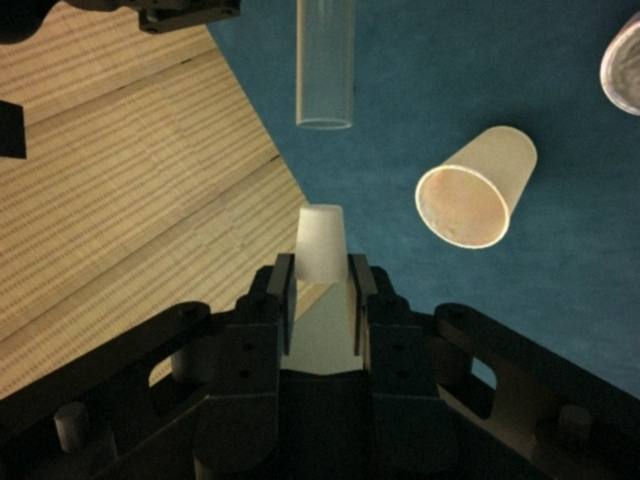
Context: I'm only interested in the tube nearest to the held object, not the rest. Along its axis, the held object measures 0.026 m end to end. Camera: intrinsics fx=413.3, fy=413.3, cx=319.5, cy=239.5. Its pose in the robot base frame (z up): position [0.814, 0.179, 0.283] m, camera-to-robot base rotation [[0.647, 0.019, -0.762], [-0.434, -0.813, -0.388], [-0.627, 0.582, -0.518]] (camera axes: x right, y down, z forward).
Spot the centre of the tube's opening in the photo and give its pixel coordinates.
(324, 125)

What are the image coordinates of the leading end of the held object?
(321, 206)

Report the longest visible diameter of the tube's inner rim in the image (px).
50

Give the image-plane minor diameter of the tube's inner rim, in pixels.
8

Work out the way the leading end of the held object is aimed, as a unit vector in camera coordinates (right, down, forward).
[0.01, -0.98, -0.19]

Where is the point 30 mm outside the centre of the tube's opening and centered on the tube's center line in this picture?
(323, 206)

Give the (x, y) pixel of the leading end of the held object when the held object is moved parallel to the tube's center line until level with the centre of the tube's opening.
(322, 122)

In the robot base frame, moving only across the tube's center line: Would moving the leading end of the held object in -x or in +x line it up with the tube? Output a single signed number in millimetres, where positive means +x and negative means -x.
-6

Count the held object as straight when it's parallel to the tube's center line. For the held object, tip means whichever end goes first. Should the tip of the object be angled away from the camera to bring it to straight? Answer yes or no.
yes

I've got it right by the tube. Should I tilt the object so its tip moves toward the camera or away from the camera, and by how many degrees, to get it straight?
Tip away from the camera, 4.4°

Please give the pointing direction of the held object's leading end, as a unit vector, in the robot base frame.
[0.14, 0.87, -0.48]

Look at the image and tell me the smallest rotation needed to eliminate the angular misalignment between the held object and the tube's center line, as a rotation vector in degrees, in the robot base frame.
[-3, 2, 3]

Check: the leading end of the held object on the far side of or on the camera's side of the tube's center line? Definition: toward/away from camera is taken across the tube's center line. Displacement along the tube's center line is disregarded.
camera's side
